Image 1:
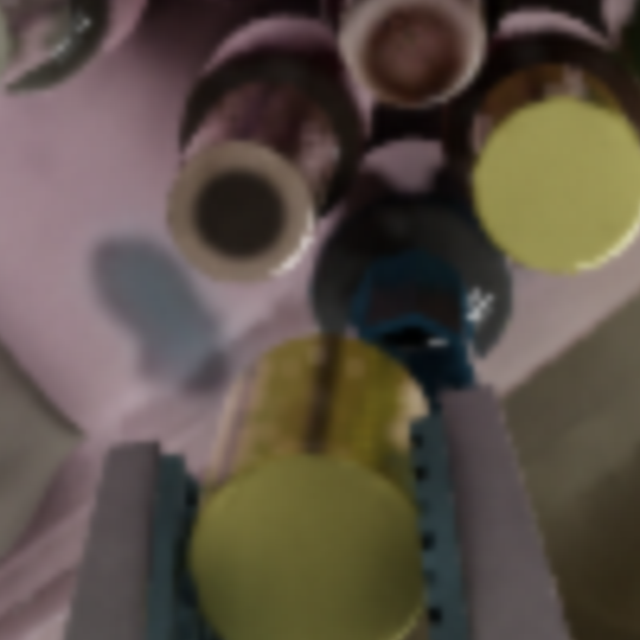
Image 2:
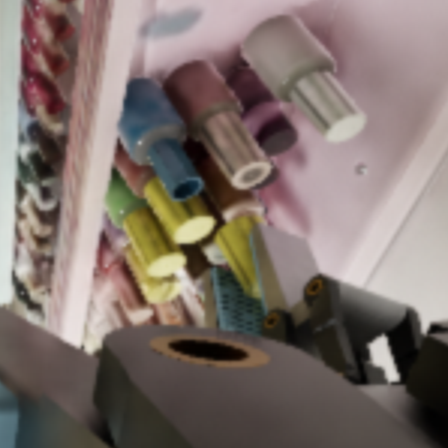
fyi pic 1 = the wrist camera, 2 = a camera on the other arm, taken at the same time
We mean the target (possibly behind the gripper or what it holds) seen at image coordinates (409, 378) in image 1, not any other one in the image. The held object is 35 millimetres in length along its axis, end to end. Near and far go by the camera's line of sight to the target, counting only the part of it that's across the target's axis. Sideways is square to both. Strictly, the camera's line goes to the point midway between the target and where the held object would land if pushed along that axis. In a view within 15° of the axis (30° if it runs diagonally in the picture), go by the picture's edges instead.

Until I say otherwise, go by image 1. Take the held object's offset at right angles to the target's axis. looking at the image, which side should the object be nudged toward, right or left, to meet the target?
right

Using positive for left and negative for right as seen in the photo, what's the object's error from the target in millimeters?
+8.6 mm

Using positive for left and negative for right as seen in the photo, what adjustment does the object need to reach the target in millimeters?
-8.6 mm

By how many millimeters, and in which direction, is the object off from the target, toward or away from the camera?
5.2 mm toward the camera

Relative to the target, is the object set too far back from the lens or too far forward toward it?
Too far forward toward the lens, 5.2 mm.

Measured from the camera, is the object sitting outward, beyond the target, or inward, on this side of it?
Inward
